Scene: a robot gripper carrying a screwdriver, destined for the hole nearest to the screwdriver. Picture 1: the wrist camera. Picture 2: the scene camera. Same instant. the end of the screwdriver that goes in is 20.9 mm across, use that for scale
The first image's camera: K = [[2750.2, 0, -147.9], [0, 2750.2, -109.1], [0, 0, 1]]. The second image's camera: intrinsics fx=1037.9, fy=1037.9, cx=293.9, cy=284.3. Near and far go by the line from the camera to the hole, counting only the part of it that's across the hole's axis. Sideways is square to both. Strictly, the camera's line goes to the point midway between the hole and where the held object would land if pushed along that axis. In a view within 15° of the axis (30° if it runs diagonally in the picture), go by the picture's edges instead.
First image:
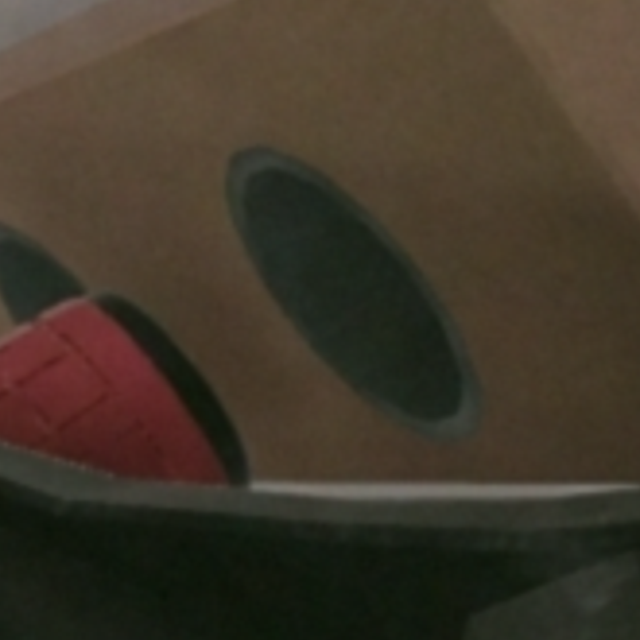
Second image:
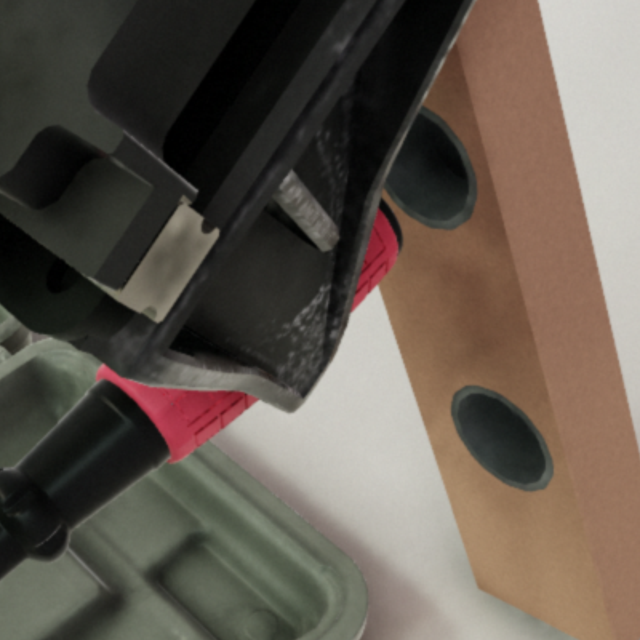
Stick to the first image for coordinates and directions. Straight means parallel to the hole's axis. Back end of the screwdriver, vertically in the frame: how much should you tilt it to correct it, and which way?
2.1°, down
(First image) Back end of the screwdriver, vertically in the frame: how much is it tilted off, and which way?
2.1°, up
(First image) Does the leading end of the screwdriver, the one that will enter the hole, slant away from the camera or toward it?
toward
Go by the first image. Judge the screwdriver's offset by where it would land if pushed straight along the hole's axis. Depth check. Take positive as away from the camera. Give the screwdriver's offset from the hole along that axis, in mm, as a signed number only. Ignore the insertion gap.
+2.7
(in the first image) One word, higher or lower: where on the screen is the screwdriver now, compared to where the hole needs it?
higher
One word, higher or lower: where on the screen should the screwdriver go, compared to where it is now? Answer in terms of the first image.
lower
